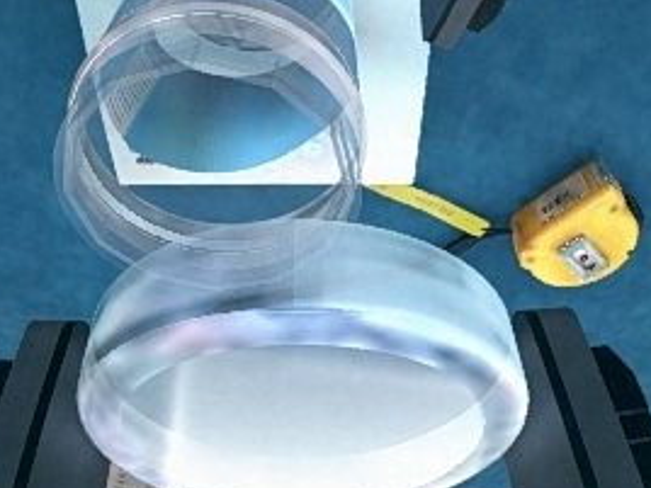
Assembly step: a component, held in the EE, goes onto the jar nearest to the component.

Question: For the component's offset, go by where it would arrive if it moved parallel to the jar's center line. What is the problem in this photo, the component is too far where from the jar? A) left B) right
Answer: B

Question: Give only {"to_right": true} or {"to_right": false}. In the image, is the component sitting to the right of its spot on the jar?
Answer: {"to_right": true}
